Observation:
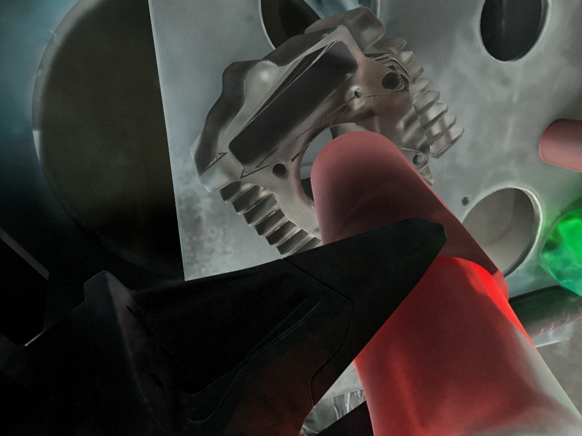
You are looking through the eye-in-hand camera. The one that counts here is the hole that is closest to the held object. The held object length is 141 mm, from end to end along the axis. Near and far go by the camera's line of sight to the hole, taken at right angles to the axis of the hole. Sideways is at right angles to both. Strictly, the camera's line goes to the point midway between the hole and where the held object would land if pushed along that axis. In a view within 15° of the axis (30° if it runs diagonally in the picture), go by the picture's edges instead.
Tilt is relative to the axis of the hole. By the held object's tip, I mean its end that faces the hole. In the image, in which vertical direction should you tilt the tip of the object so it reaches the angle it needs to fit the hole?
Down
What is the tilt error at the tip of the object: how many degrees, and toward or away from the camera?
8.3° away from the camera
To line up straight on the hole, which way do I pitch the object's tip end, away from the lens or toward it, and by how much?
Toward the lens, 8.3°
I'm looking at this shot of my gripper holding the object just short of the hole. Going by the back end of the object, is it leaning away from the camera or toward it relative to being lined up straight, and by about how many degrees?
Toward the camera, 8.3°
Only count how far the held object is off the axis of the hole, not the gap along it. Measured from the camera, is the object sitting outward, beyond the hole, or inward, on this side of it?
Outward
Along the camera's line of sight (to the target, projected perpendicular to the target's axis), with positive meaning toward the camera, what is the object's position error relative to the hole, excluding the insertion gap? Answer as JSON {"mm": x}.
{"mm": -1}
